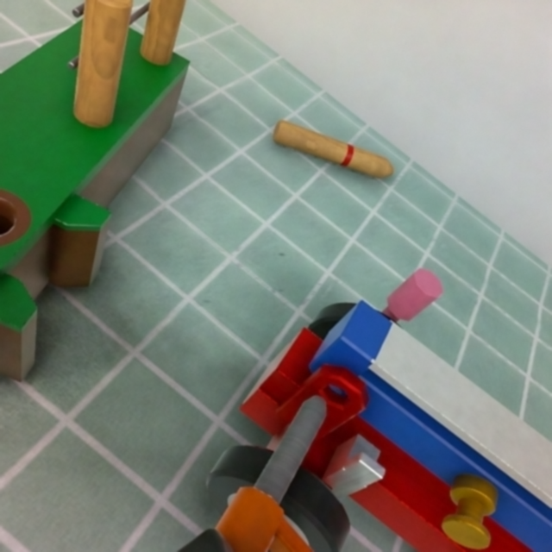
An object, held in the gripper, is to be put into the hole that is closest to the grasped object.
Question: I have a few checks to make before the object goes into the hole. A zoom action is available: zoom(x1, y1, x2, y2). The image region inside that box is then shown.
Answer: zoom(240, 320, 420, 500)
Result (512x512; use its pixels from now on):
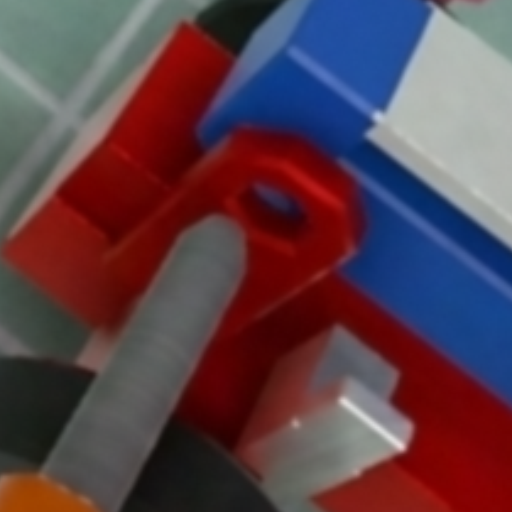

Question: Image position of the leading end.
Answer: (226, 228)

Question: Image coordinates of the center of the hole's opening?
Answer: (270, 219)

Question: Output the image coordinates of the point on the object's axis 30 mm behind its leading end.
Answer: (100, 454)

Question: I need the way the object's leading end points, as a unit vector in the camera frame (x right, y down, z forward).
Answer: [0.47, -0.55, 0.69]

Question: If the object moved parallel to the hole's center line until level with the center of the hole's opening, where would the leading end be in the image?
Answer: (248, 188)

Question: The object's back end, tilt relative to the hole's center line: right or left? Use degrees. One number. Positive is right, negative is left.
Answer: 0

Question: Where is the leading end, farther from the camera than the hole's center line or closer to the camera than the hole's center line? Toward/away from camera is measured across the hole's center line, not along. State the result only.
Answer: Closer

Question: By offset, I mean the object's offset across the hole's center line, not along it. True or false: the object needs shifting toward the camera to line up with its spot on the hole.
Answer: False

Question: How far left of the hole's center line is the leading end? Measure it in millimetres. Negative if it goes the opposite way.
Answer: 3.8

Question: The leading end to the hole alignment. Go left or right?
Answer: Right

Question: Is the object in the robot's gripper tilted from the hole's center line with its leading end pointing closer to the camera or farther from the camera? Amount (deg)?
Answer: Farther, 1°

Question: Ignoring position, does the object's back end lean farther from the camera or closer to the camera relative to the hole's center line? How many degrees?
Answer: Closer, 1°

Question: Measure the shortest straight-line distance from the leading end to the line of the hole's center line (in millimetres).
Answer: 4.9 mm
